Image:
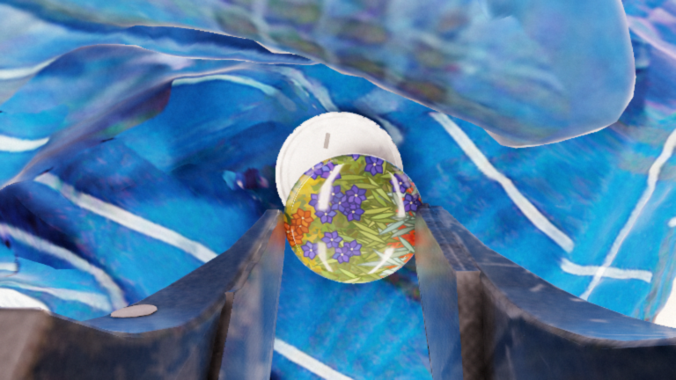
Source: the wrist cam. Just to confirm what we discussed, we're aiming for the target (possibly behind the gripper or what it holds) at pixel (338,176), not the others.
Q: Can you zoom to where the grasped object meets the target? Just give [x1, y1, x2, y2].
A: [180, 50, 500, 370]
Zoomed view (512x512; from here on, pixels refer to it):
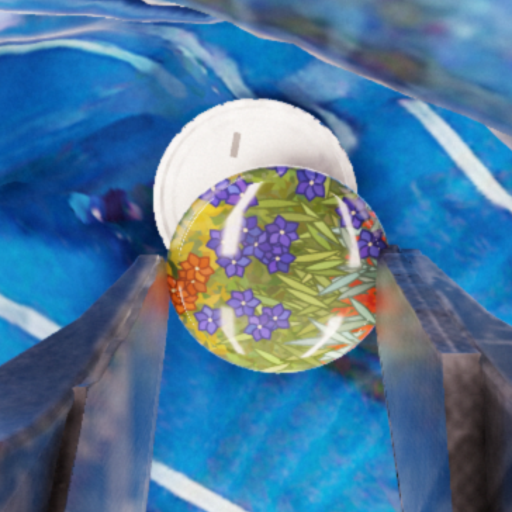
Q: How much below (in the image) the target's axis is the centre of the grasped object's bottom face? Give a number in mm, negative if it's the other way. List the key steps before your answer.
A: Leading end at (278, 271), target at (254, 202)
Gap along the axis ≈ 8.9 mm
Pushed straight on, it lands at (279, 259)
Its miss has a component of 57.0 px down in the image
Scale that way ≈ 4.79 px/mm
Offset = 57.0 / 4.79 = 11.9 mm
Answer: 11.9
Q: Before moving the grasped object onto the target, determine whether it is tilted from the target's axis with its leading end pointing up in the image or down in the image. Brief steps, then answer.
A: Leading end at (278, 271)
10 mm back along its center line: (278, 294)
If it were straight, that would be at (277, 285)
The difference has a component of 8.6 px down in the image
At about 5.29 px/mm, that's 8.6 / 5.29 = 1.6 mm
Its back end leans asin(1.6 / 10) = 9° that way, so its leading end points up in the image
Answer: up
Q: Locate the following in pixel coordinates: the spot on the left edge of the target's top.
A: (152, 201)
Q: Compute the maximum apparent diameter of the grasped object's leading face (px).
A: 223 px
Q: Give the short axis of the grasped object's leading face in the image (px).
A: 202 px
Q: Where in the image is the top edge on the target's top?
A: (254, 97)
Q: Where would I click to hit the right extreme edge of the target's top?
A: (358, 203)
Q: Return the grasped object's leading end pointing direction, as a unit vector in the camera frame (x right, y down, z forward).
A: [0.03, -0.36, 0.93]
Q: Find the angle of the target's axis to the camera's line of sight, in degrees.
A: 11°
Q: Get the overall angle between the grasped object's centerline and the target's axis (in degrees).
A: 9°
